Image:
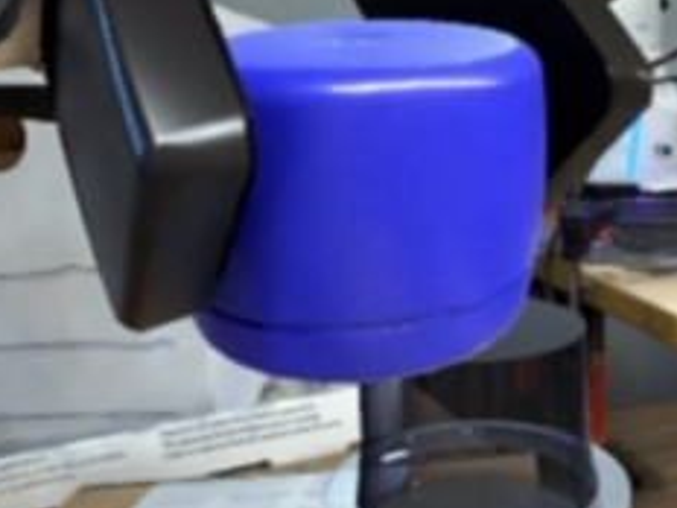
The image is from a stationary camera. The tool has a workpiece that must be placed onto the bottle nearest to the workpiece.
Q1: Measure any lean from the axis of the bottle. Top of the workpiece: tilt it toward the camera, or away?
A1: Away

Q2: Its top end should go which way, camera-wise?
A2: Away from the camera.

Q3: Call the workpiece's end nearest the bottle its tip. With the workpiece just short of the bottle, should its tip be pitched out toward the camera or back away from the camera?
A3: Out toward the camera

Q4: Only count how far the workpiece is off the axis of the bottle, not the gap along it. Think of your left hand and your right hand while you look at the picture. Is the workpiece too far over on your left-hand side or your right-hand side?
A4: It's too far over on the left-hand side.

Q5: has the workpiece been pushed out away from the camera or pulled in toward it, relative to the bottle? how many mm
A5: pulled in toward the camera, 8 mm

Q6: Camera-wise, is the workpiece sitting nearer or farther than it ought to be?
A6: nearer

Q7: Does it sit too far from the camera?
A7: No.
